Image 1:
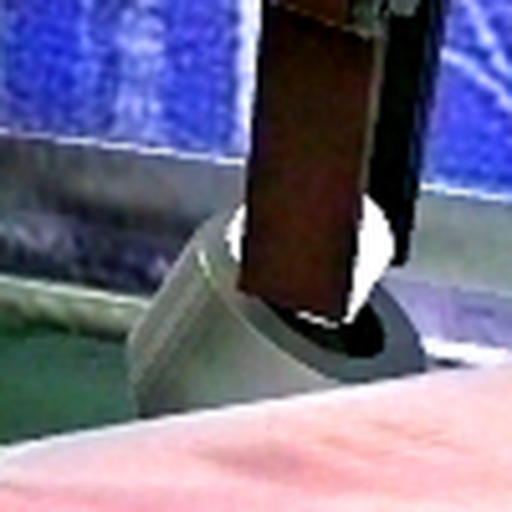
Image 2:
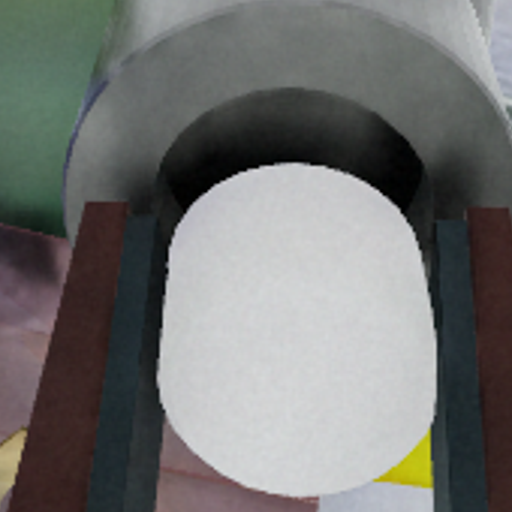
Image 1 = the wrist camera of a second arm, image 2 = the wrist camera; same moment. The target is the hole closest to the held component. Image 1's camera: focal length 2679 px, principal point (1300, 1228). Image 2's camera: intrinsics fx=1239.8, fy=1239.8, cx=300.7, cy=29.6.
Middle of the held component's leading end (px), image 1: (292, 271)
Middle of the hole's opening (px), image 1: (316, 301)
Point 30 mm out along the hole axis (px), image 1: (391, 194)
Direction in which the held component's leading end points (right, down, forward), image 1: [-0.69, 0.56, 0.46]
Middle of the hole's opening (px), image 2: (293, 211)
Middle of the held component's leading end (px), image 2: (294, 274)
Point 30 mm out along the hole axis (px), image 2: (292, 405)
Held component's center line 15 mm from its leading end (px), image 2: (291, 363)
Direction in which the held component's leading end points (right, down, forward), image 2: [0.02, -0.41, 0.91]
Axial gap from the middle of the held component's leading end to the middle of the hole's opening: 0.0020 m
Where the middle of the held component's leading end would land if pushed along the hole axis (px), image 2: (294, 263)
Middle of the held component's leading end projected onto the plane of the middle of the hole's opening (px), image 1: (287, 279)
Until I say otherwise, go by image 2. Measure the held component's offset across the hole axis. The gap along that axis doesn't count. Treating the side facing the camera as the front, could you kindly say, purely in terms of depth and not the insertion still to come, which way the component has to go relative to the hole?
Toward the front
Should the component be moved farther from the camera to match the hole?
No
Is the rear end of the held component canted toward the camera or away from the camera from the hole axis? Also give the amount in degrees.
Toward, 1°
